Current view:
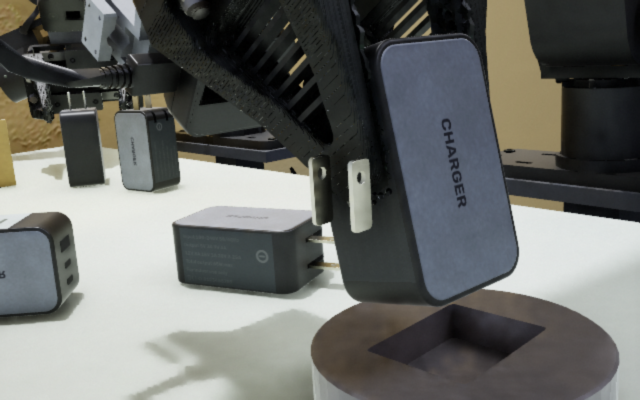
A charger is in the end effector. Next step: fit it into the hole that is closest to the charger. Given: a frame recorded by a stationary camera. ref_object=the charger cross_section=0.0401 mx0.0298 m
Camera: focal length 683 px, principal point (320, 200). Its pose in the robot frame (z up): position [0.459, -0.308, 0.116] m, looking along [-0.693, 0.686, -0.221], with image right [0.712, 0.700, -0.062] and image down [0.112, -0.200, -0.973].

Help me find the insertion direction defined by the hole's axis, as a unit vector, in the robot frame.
[0.00, 0.00, -1.00]
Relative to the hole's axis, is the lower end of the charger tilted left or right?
Right
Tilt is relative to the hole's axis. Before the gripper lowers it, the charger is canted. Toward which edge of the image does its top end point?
Left
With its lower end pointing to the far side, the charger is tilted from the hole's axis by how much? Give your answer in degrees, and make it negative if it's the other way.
-7.4
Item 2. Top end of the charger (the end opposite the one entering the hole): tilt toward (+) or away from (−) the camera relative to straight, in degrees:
-7.4°
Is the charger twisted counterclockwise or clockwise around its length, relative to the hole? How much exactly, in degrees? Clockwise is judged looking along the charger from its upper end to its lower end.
5.9 deg clockwise
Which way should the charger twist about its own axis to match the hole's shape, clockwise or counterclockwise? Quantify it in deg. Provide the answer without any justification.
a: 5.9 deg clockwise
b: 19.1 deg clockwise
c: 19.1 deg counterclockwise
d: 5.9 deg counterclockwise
d
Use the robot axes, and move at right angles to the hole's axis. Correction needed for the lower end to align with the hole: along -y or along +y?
+y
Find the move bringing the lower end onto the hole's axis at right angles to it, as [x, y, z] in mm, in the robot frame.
[0.7, 8.9, 0.0]
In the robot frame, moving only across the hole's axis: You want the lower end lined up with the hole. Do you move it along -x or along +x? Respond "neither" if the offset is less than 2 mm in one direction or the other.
neither
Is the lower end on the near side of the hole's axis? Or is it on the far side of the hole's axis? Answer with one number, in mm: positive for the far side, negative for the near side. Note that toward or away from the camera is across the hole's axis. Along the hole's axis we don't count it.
-6.9
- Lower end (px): (436, 290)
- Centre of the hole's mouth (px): (458, 338)
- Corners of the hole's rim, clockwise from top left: (365, 350), (452, 303), (547, 327), (465, 385)
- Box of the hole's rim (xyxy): [365, 303, 547, 385]
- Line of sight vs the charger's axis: 77.2 deg
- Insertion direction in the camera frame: [0.06, 0.97, 0.22]
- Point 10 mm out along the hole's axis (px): (457, 306)
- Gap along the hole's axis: 17.3 mm
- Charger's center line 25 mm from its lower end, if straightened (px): (434, 200)
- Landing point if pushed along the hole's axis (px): (438, 349)
